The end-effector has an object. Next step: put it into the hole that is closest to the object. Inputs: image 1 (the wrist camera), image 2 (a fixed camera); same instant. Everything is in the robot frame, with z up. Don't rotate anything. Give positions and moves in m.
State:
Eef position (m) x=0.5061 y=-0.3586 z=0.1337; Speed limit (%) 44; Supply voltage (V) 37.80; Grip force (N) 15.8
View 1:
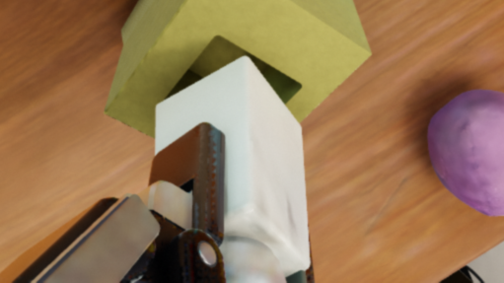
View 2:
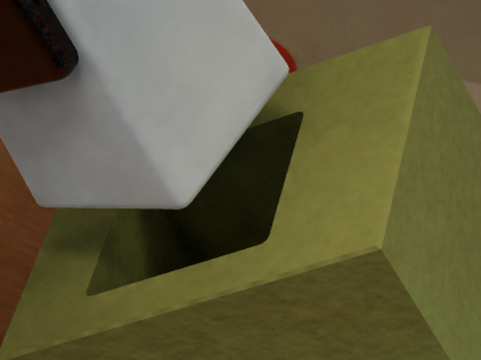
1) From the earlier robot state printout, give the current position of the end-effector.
x=0.5061 y=-0.3586 z=0.1337
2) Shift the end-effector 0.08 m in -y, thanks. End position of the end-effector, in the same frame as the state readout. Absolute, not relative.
x=0.5061 y=-0.4386 z=0.1337
